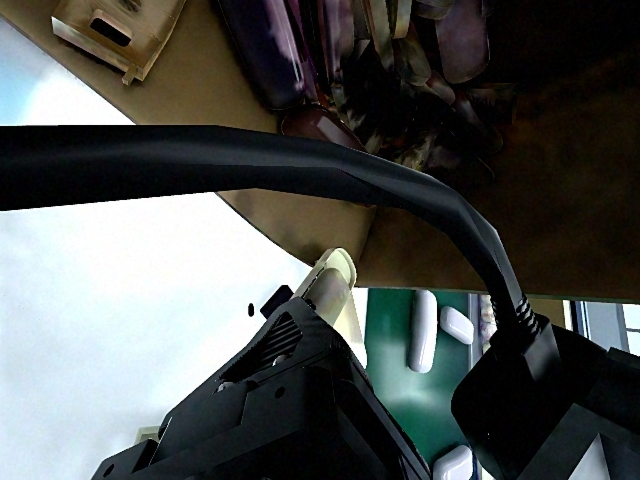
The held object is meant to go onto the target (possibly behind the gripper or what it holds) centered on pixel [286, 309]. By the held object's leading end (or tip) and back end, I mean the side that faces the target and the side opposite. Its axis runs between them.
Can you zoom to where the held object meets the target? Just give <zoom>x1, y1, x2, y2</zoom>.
<zoom>180, 210, 440, 470</zoom>
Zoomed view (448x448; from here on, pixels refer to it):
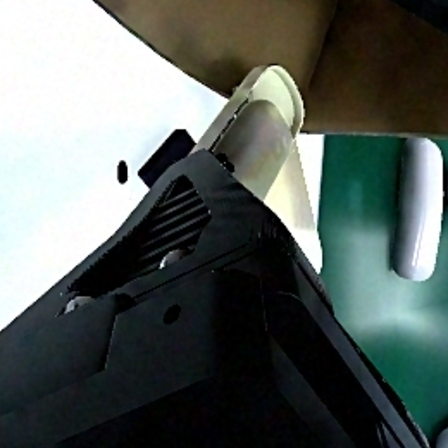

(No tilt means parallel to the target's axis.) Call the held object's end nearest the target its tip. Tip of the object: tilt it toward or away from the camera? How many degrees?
Away, 4°

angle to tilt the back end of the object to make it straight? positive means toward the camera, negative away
+4°

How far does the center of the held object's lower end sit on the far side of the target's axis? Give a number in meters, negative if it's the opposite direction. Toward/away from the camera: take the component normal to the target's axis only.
-0.0051

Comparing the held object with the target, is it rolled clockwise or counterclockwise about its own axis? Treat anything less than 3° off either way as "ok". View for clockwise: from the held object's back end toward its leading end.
ok

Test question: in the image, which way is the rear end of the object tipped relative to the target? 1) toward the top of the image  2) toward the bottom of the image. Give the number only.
1

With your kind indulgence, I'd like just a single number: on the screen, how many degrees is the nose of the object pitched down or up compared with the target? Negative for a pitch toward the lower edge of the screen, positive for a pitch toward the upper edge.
-5°

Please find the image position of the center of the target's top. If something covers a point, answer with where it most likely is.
(182, 172)

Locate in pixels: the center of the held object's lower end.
(220, 176)

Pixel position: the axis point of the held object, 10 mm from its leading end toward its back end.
(240, 176)

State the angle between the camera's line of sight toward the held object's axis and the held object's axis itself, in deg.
45

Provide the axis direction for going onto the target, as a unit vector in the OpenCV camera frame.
[-0.68, 0.10, 0.72]

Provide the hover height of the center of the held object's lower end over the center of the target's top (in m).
0.0300

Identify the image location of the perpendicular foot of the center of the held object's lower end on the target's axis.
(230, 179)

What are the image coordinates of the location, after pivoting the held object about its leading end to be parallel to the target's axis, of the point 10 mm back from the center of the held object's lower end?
(239, 179)

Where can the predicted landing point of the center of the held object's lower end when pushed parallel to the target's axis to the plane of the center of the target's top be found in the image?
(173, 169)
